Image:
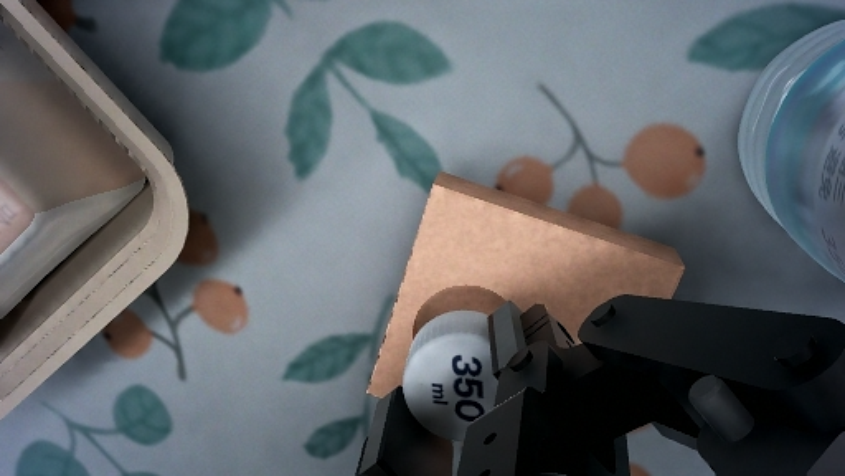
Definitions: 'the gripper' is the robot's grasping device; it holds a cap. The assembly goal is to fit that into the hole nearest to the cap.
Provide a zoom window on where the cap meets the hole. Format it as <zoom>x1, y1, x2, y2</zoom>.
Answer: <zoom>310, 196, 590, 476</zoom>
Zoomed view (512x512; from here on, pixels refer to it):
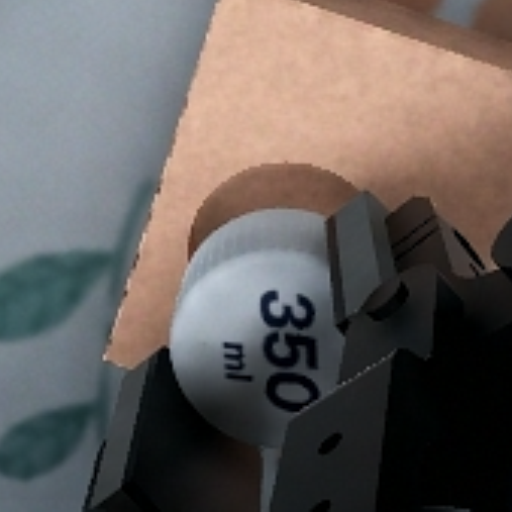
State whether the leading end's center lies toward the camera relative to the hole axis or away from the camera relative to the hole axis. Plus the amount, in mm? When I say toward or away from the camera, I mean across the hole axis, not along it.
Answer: toward, 4 mm
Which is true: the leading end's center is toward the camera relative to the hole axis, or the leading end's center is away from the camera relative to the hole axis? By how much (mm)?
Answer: toward, 4 mm
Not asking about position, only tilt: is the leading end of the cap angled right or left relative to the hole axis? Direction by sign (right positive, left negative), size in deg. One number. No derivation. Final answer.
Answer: -1
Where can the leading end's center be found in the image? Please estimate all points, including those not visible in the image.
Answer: [285, 305]
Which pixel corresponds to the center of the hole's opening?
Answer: [288, 257]
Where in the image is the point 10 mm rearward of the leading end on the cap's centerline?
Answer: [281, 339]
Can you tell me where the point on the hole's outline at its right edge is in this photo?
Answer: [390, 275]
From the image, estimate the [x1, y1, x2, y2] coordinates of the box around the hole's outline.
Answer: [187, 162, 391, 348]
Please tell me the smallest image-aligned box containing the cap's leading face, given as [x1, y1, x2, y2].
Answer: [181, 207, 391, 398]
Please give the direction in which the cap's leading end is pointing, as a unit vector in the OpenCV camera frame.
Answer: [0.10, -0.30, 0.95]
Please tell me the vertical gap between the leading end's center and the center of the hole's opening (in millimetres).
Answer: 24 mm
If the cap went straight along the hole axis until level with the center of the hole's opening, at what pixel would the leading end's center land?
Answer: [296, 234]
